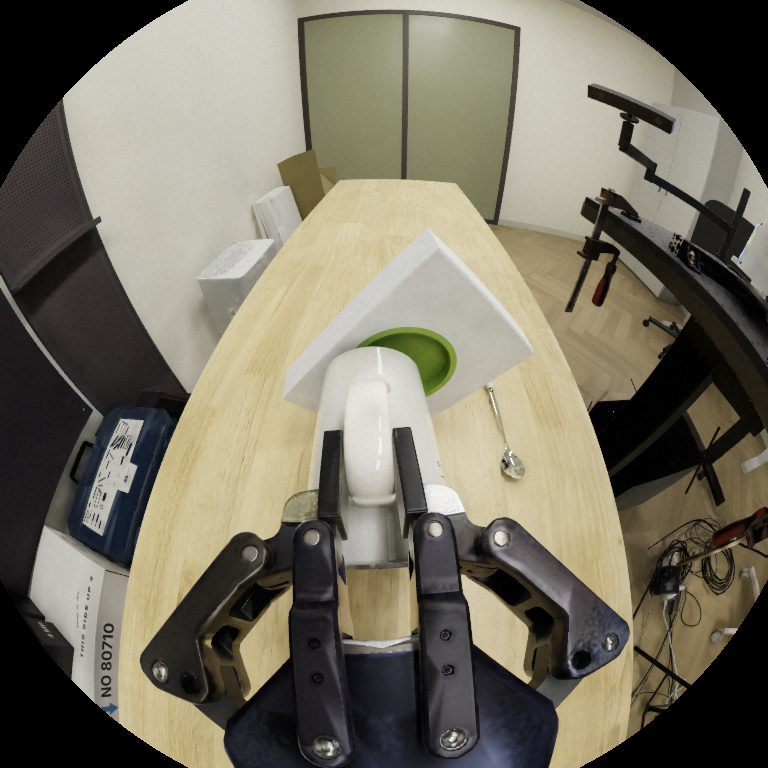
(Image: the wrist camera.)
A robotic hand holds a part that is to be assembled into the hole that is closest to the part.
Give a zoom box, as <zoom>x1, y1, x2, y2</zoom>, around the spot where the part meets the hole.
<zoom>200, 200, 580, 580</zoom>
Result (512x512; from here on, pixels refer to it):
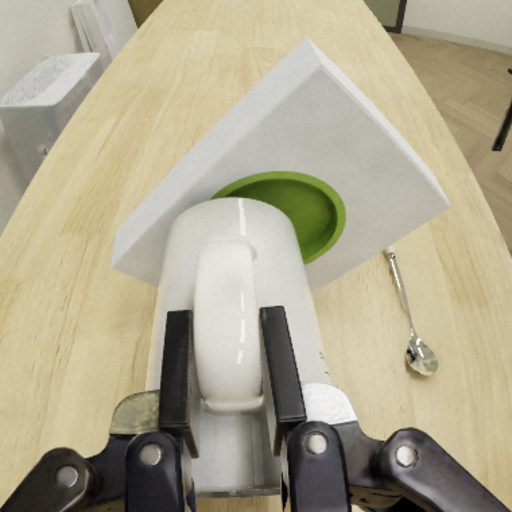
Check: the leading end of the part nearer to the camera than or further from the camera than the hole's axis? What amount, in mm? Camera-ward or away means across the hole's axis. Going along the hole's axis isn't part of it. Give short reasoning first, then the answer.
Leading end at [231, 239], hole at [272, 229]
Gap along the axis ≈ 2.2 mm
Pushed straight in, it lands at [231, 236]
Its miss has a component of 2.9 px further from the camera
Scale that way ≈ 1.24 px/mm
Offset = 2.9 / 1.24 = 2.3 mm
Answer: further, 2.3 mm
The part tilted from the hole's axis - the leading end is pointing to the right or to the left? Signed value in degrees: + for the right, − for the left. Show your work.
Leading end at [231, 239]
50 mm back along its center line: [235, 324]
If it were straight, that would be at [237, 322]
The difference has a component of 2.7 px to the left
At about 2.16 px/mm, that's 2.7 / 2.16 = 1.2 mm
Its rear end leans asin(1.2 / 50) = 1° that way, so its leading end points to the right
Answer: 1
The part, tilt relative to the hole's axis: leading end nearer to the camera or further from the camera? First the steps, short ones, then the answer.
If it were straight, the part would be seen about 49° from end-on
It's seen about 52° from end-on
Its rear end leans 52 - 49 = 3° further from the camera, so its leading end points nearer to the camera
Answer: nearer
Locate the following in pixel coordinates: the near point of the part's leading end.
[223, 195]
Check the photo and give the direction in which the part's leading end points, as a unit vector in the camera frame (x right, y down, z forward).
[-0.06, -0.80, 0.60]
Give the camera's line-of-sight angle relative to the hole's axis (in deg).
48 degrees
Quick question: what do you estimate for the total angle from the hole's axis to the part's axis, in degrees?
3 degrees
